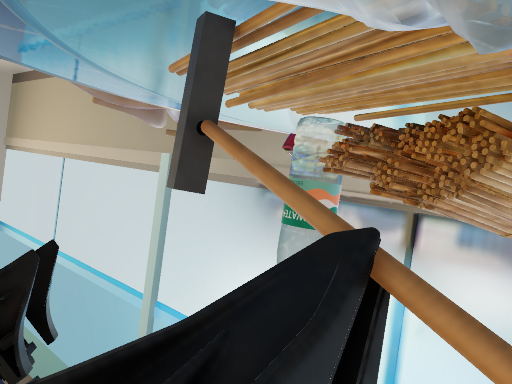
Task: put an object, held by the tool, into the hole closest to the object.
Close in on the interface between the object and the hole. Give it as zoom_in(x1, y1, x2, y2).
zoom_in(160, 70, 260, 170)
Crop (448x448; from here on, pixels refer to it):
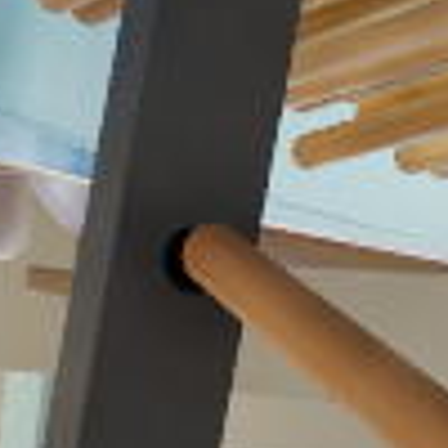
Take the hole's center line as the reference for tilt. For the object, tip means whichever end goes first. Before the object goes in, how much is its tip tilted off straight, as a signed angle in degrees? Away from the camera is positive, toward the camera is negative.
+6°
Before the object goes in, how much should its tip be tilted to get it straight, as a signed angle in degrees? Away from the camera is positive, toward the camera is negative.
-6°
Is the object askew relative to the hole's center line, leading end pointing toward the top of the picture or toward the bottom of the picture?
up
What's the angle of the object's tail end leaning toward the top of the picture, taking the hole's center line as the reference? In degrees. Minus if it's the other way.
-12
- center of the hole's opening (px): (196, 259)
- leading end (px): (212, 253)
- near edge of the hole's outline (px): (163, 265)
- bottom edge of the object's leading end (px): (216, 284)
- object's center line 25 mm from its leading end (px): (264, 295)
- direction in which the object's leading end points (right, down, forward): [-0.31, -0.30, 0.90]
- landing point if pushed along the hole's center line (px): (202, 255)
